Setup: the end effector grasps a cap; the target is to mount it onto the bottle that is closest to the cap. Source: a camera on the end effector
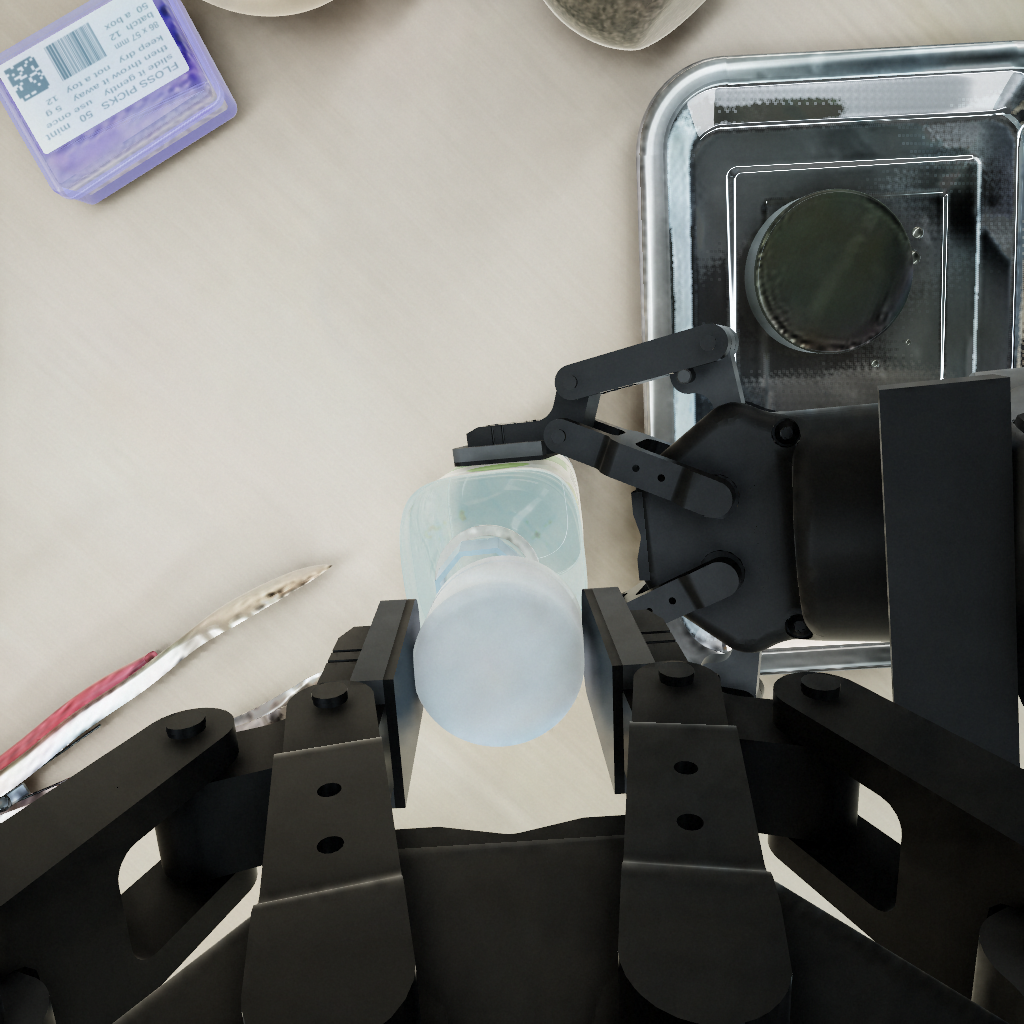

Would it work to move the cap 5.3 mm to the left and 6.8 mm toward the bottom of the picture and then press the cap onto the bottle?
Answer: Not yet. Tilt the cap's rear end 2 degrees toward the top of the picture, pivoting on its leading end. Then make that move, and guide it straight on.

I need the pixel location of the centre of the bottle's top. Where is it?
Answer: (483, 595)

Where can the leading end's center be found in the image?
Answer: (505, 631)

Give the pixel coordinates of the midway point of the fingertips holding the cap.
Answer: (503, 653)

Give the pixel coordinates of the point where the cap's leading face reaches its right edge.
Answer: (583, 630)

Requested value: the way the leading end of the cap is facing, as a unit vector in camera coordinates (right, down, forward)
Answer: [-0.03, -0.18, 0.98]

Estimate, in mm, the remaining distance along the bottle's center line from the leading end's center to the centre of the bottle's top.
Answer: Can't tell exactly when looking along the axis: roughly 41 to 64 mm. A look from the side would settle it.

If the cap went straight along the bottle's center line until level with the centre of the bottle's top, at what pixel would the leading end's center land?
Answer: (503, 570)

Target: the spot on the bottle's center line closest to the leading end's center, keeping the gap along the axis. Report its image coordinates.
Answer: (479, 663)

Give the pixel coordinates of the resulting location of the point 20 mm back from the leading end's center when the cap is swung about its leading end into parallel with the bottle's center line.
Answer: (506, 663)
